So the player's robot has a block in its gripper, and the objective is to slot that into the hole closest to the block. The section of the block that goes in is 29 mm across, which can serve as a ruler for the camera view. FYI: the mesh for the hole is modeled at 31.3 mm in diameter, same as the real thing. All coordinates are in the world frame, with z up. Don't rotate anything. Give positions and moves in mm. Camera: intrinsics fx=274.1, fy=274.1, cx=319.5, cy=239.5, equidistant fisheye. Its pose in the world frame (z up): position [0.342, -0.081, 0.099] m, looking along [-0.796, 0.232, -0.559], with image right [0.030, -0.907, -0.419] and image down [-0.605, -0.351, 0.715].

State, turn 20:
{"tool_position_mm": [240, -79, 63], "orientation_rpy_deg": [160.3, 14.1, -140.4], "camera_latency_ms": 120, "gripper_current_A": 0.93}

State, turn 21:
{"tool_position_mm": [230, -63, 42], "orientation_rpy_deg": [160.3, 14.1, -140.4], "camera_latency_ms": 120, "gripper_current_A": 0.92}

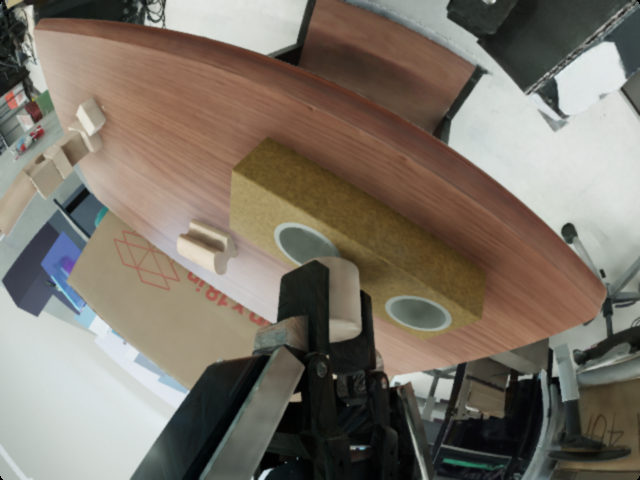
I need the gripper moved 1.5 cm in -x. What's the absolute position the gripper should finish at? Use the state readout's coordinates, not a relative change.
[215, -63, 42]
